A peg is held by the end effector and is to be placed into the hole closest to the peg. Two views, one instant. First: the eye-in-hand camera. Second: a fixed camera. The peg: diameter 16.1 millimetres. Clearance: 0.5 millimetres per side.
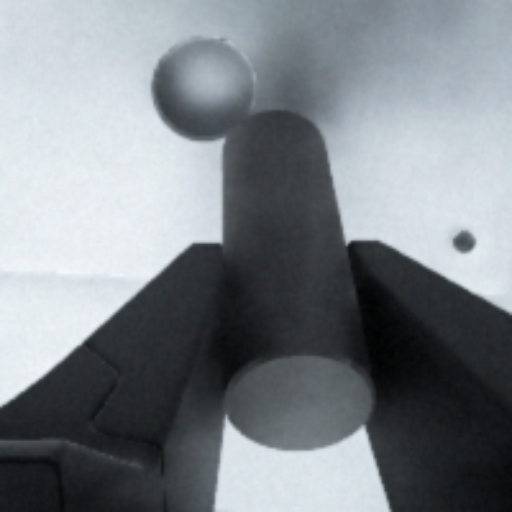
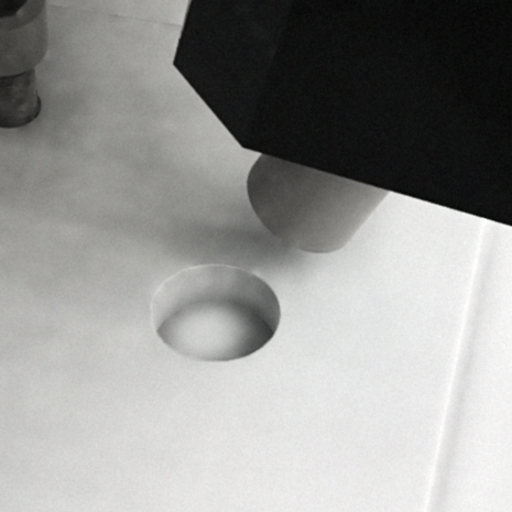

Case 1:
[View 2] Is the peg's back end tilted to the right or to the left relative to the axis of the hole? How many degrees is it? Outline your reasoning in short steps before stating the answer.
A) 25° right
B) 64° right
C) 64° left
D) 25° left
Leading end at [299, 204]
10 mm back along its center line: [335, 158]
If it were straight, that would be at [303, 148]
The difference has a component of 32.8 px to the right
At about 7.82 px/mm, that's 32.8 / 7.82 = 4.2 mm
Its back end leans asin(4.2 / 10) = 25° that way, so its leading end points to the left
Answer: A
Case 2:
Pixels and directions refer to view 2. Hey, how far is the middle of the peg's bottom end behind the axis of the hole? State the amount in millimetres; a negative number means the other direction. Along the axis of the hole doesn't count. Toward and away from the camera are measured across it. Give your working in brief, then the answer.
Leading end at [299, 204], hole at [215, 311]
Gap along the axis ≈ 10.9 mm
Pushed straight in, it lands at [296, 262]
Its miss has a component of 51.7 px away from the viewer
Scale that way ≈ 5.48 px/mm
Offset = 51.7 / 5.48 = 9.4 mm
Answer: +9.4
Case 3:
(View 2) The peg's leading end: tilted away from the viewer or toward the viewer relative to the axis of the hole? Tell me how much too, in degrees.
away, 4°
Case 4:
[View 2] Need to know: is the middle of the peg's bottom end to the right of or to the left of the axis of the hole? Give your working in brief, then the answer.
Leading end at [299, 204], hole at [215, 311]
Gap along the axis ≈ 10.9 mm
Pushed straight in, it lands at [296, 262]
Its miss has a component of 79.4 px to the right
Scale that way ≈ 7.4 px/mm
Offset = 79.4 / 7.4 = 10.7 mm
Answer: right
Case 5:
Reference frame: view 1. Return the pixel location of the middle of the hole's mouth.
[204, 89]
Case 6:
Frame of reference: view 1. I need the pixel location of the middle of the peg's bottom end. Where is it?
[273, 154]
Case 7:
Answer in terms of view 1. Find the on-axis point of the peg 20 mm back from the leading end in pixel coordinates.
[282, 234]
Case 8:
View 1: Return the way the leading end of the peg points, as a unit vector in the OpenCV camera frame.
[0.01, -0.56, 0.83]
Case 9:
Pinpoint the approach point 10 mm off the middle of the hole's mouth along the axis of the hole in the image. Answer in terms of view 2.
[215, 259]
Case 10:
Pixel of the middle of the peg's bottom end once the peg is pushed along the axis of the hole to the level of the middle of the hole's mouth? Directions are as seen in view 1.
[268, 145]
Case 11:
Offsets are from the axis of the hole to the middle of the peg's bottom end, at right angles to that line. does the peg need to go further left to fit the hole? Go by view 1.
yes
